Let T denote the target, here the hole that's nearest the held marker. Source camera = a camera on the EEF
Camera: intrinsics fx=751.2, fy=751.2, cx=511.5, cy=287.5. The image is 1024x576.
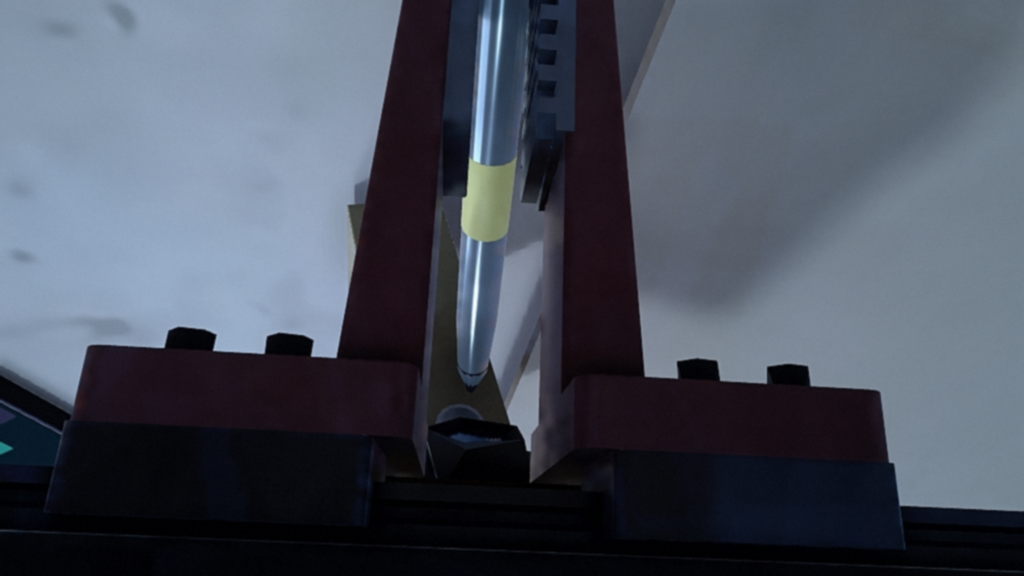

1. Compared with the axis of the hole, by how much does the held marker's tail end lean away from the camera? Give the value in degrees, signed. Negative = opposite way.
-1
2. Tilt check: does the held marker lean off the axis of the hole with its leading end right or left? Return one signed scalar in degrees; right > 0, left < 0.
+3
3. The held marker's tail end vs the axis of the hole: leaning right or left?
Left
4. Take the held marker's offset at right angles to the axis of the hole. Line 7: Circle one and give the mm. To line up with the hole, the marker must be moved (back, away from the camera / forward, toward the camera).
Forward, toward the camera, 8.2 mm
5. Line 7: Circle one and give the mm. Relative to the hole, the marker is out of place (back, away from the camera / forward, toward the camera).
Back, away from the camera, 8.2 mm
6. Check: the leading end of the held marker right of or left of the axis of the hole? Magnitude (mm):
1.0 mm right
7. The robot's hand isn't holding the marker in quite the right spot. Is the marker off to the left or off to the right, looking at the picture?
It's off to the right.
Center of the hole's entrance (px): [460, 424]
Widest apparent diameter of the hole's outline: 41 px
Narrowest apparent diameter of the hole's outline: 34 px
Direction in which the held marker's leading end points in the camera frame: [-0.09, 0.68, 0.72]
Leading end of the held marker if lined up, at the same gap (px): [461, 416]
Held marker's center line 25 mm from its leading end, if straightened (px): [483, 318]
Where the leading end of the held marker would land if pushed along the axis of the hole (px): [469, 396]
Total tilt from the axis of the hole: 3°
